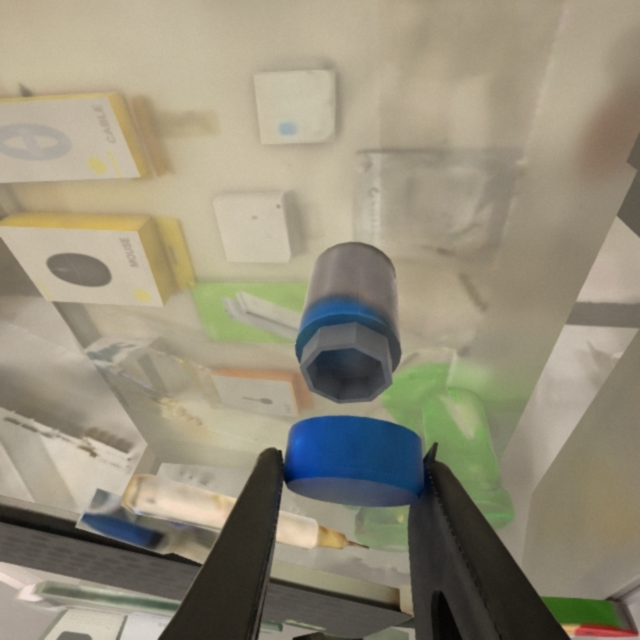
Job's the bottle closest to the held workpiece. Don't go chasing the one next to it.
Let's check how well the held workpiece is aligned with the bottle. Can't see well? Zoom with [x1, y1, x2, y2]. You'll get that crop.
[220, 250, 470, 500]
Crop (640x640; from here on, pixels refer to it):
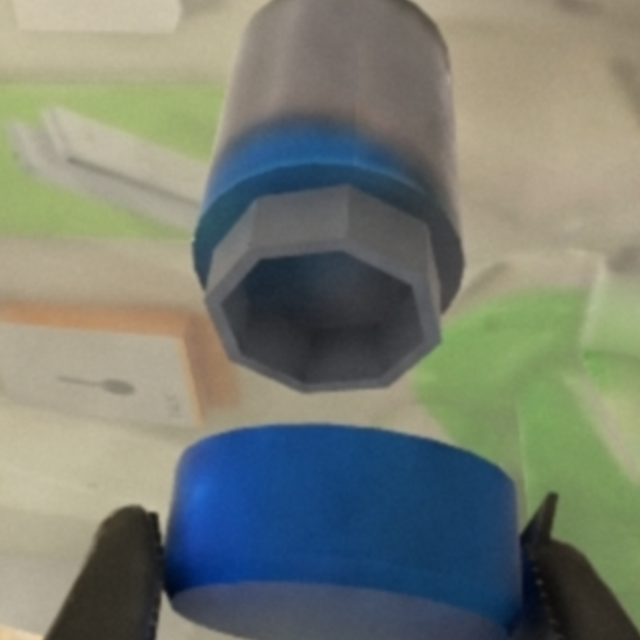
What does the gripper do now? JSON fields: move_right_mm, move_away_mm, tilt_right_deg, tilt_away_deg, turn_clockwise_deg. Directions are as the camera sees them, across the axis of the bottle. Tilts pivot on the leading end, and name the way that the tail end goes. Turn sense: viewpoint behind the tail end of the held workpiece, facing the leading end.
{"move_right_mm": -2.6, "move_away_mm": -2.4, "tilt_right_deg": 0, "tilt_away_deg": -14, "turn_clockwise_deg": 0}
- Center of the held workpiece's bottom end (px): (343, 486)
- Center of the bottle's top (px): (321, 322)
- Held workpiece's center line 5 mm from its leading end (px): (339, 553)
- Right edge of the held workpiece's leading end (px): (515, 502)
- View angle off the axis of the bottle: 50°
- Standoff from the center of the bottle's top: 14.2 mm
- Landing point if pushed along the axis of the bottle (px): (350, 342)
